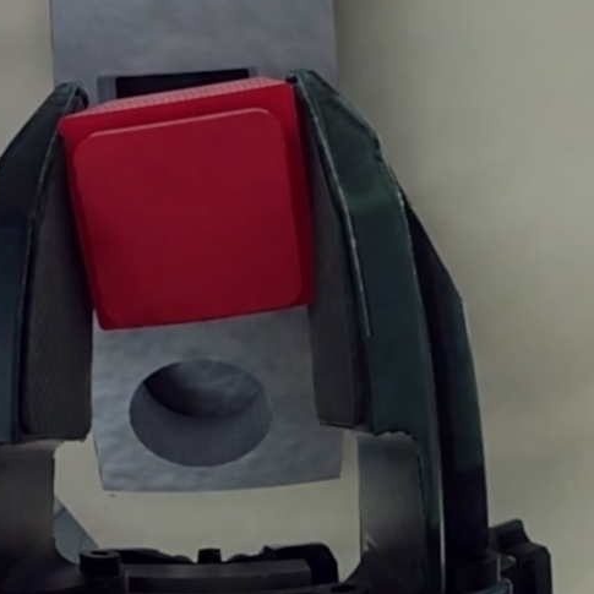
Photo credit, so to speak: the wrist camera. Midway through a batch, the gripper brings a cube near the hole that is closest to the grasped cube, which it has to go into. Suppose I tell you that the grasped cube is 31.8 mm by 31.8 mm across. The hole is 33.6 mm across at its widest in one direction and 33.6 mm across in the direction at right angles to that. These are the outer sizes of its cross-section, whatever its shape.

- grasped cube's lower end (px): [199, 166]
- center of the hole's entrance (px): [181, 151]
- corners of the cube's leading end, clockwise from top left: [109, 101], [264, 76], [287, 226], [135, 249]
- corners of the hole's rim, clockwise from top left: [96, 75], [257, 64], [266, 223], [108, 232]
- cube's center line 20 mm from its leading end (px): [195, 188]

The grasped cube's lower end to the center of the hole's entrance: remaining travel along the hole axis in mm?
Unclear from nearly end-on: probably 0 to 8 mm. A side view would help.
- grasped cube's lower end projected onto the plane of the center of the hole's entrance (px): [199, 164]
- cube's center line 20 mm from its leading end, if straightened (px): [197, 184]

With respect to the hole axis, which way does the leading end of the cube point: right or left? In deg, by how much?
1° right

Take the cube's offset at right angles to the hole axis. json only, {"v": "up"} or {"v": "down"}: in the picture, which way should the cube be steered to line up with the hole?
{"v": "up"}

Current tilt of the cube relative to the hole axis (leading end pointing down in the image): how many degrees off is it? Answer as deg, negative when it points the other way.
-2

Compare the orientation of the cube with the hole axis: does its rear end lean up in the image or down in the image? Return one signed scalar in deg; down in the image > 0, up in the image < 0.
2

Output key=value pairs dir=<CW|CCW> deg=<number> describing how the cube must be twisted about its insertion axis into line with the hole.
dir=CW deg=5

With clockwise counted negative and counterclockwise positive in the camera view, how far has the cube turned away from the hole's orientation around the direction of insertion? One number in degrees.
+5°

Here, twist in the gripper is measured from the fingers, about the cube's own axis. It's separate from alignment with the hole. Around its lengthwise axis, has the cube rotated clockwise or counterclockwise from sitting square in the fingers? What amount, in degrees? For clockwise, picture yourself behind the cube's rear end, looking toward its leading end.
6° counterclockwise
